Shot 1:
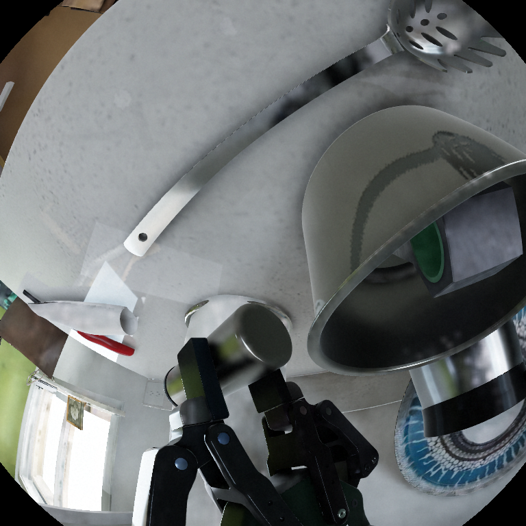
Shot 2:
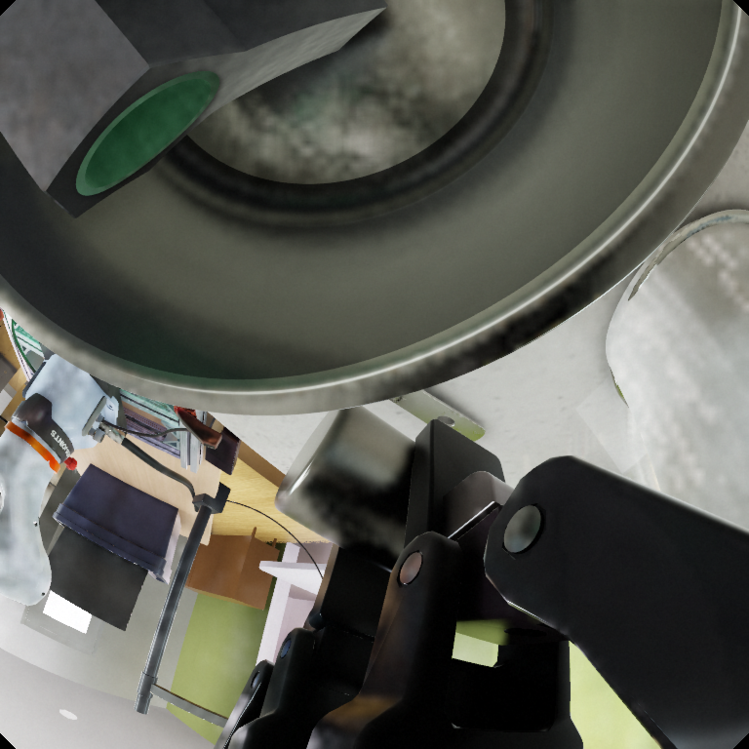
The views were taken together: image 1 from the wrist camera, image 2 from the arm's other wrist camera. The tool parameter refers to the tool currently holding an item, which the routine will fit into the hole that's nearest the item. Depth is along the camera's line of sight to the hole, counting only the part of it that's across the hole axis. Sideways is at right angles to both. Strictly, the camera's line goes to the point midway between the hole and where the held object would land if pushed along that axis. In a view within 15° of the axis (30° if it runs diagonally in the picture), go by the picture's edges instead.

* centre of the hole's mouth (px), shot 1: [423, 240]
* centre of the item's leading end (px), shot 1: [267, 332]
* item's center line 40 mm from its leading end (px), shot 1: [218, 367]
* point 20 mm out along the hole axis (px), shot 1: [386, 251]
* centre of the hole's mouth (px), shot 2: [148, 134]
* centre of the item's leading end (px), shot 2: [307, 449]
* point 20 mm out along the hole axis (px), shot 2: [196, 193]
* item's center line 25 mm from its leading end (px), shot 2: [393, 503]
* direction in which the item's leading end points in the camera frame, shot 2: [-0.81, -0.58, -0.14]
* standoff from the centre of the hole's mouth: 78.5 mm
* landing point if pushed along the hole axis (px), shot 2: [51, 181]
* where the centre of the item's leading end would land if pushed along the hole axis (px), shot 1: [451, 284]

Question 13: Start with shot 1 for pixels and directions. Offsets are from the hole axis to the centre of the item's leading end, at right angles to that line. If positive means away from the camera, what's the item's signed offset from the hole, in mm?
-17.9 mm

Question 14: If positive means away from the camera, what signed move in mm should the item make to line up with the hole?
+17.9 mm

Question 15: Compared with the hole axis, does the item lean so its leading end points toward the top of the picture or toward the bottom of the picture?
up

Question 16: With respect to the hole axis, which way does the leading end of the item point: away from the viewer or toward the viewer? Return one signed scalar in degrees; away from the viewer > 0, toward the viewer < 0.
-16

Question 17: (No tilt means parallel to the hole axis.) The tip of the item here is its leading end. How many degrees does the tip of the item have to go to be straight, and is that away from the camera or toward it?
16°, away from the camera

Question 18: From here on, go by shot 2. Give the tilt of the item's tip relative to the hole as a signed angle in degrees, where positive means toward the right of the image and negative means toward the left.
-11°

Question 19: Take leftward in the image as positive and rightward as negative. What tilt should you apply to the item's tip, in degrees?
-11°
